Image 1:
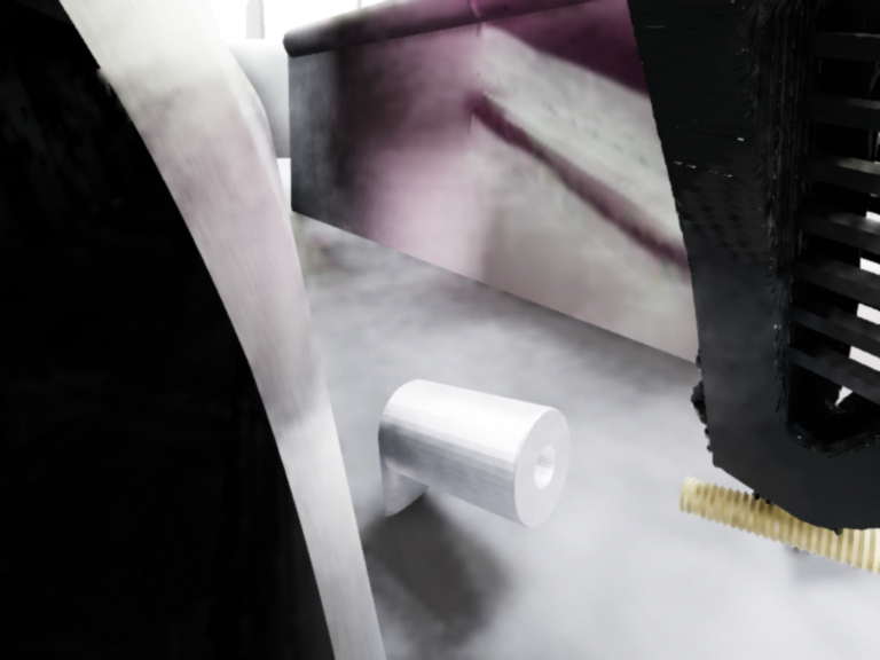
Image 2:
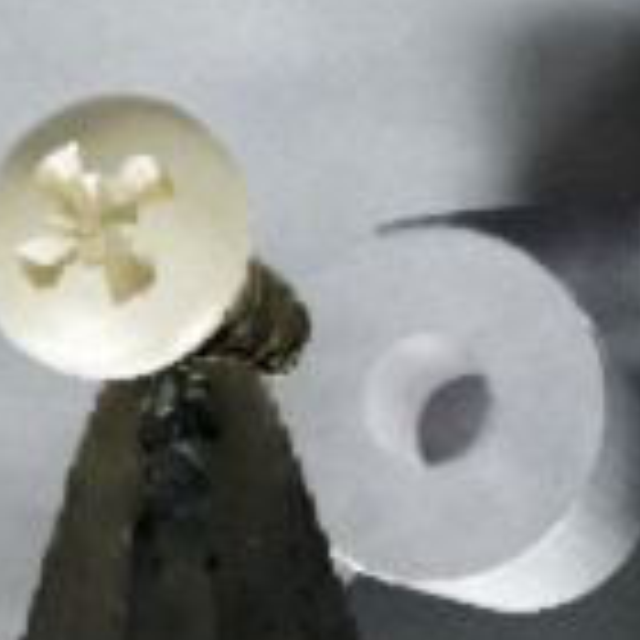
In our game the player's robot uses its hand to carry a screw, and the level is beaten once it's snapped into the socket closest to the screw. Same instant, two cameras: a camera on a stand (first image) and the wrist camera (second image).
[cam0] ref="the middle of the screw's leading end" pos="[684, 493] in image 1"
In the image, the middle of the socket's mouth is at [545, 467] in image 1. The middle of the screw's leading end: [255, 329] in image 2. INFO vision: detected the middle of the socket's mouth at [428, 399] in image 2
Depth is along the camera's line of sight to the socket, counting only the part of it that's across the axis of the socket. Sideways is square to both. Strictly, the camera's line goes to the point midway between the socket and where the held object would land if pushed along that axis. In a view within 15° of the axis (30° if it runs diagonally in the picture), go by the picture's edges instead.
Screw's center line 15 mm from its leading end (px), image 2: [177, 278]
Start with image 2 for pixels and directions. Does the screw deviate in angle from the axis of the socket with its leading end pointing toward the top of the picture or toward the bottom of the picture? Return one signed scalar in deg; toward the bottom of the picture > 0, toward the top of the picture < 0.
-1
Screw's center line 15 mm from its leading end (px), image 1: [803, 529]
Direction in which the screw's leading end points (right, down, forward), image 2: [0.25, 0.32, 0.91]
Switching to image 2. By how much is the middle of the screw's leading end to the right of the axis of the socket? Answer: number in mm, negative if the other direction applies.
-5.0
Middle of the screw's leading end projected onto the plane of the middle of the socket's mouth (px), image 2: [350, 388]
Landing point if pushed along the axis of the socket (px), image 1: [557, 456]
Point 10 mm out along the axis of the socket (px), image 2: [395, 376]
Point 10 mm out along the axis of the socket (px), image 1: [597, 483]
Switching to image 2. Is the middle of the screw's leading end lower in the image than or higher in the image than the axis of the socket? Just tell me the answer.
Higher
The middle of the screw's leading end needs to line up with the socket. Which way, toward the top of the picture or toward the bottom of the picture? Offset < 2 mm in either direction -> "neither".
neither
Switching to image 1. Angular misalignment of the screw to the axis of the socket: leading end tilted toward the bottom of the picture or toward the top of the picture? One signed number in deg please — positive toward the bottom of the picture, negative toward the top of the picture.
0
